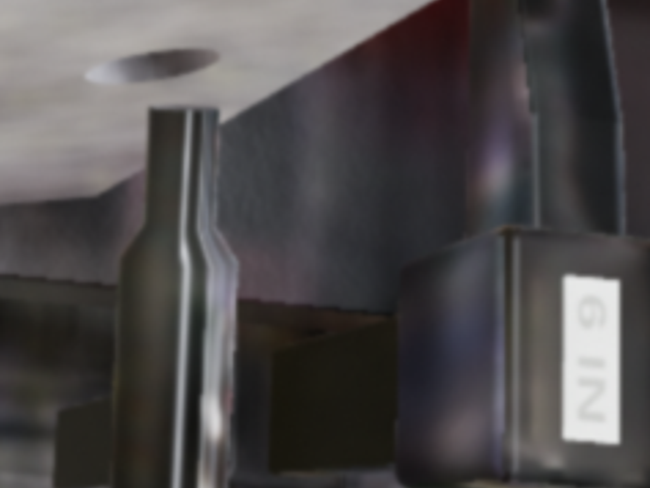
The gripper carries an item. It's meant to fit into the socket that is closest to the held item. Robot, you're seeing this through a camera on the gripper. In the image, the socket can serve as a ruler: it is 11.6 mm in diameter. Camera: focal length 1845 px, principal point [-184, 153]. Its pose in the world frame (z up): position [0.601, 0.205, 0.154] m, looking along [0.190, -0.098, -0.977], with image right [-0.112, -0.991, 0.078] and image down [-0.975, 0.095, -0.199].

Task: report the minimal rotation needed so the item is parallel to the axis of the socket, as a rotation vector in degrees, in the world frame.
[0, 18, 6]
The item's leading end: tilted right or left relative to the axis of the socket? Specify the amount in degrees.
right, 11°
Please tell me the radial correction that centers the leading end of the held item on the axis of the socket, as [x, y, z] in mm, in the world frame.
[0.0, 1.8, -0.9]
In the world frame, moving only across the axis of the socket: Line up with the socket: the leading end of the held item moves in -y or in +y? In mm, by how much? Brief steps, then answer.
Move right ≈ -2.0 mm, along [0.00, -0.96, 0.29]
Move away from the camera ≈ 0.3 mm, along [0.00, -0.29, -0.96]
y: -2.0 × -0.96 + 0.3 × -0.29 = 1.8 mm
=> +y, 1.8 mm
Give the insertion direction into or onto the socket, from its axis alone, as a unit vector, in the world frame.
[1.00, 0.00, 0.00]
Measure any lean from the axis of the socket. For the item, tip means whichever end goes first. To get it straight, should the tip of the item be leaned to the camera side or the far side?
Lean it 15° to the far side.
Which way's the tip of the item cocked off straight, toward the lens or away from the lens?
Toward
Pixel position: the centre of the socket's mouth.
[153, 66]
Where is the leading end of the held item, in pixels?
[183, 107]
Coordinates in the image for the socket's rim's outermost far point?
[155, 80]
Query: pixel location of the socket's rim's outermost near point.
[150, 52]
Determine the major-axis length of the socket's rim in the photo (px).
138 px
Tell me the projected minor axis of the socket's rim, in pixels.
29 px
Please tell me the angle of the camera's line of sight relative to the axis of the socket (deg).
78°
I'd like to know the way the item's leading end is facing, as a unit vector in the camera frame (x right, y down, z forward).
[0.02, -0.99, -0.10]
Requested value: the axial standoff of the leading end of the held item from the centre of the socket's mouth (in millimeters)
4.0 mm
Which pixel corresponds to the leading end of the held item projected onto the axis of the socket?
[159, 112]
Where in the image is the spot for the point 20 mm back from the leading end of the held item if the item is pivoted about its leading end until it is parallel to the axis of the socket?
[219, 341]
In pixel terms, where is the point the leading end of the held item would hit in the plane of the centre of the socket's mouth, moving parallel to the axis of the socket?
[176, 62]
